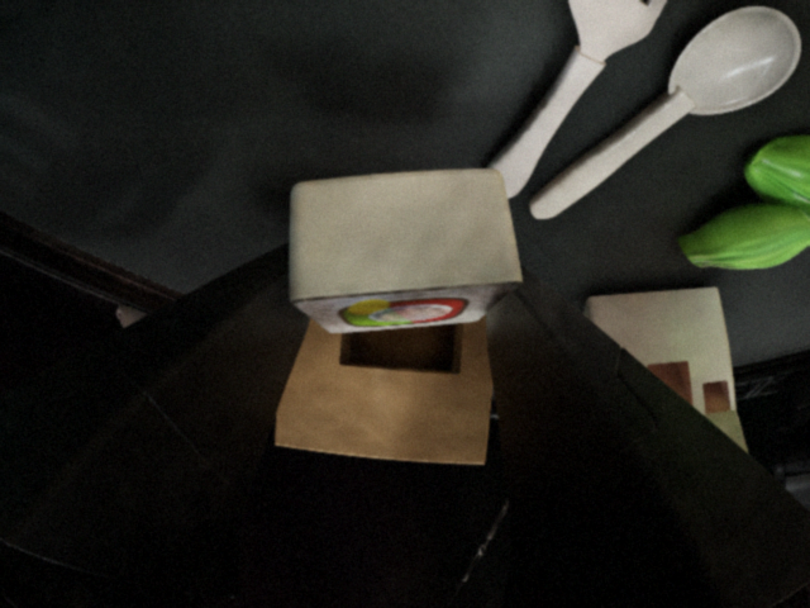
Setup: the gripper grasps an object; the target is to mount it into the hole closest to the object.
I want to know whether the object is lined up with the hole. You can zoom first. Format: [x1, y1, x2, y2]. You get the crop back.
[270, 140, 530, 400]
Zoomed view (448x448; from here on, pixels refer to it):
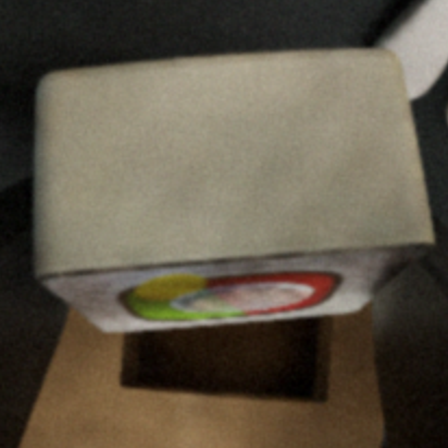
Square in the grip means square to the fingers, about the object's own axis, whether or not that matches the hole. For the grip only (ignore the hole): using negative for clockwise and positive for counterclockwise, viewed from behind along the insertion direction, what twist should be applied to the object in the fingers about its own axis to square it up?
-10°
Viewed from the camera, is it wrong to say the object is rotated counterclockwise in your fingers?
No
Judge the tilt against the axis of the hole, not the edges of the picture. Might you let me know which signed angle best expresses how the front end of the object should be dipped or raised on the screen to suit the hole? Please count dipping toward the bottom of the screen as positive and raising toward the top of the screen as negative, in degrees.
-5°
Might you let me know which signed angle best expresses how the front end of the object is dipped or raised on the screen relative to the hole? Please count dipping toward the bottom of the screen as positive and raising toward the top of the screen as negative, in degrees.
+5°
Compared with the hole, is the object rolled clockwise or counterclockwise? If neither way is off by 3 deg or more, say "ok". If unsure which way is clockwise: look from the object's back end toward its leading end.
Counterclockwise
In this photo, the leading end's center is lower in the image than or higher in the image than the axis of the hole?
Higher
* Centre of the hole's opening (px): [228, 333]
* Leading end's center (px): [224, 250]
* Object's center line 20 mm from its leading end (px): [223, 205]
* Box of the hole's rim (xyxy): [119, 263, 335, 404]
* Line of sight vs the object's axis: 15 deg
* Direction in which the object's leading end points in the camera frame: [-0.01, 0.21, 0.98]
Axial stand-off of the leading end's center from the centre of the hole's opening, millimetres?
Hard to tell when looking along the axis: roughly 16 to 30 mm. A side view would help.
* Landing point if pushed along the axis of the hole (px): [226, 276]
